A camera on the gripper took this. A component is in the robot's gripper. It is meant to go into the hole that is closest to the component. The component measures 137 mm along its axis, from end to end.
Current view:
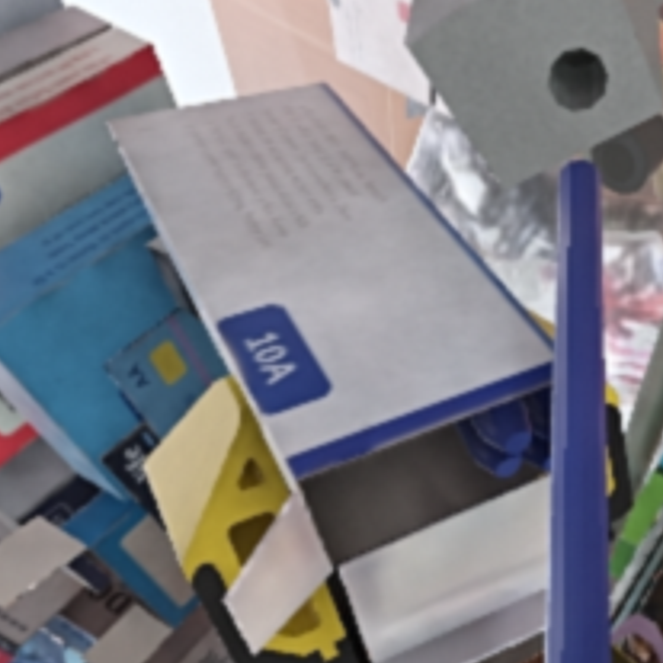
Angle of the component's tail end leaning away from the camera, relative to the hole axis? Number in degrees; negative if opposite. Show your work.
Leading end at (579, 177)
50 mm back along its center line: (578, 413)
If it were straight, that would be at (578, 393)
The difference has a component of 22.2 px away from the camera
At about 3.88 px/mm, that's 22.2 / 3.88 = 5.7 mm
Its tail end leans asin(5.7 / 50) = 7° that way, so its leading end points toward the camera
=> 7

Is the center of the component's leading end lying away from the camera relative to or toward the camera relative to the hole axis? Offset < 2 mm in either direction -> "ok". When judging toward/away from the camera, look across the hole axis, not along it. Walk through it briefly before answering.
Leading end at (579, 177), hole at (577, 80)
Gap along the axis ≈ 16.6 mm
Pushed straight in, it lands at (580, 121)
Its miss has a component of 40.1 px away from the camera
Scale that way ≈ 5.35 px/mm
Offset = 40.1 / 5.35 = 7.5 mm
=> Away
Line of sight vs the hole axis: 30°
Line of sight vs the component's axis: 43°
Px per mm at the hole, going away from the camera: 5.6
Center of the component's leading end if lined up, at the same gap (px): (577, 138)
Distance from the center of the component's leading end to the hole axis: 7.5 mm
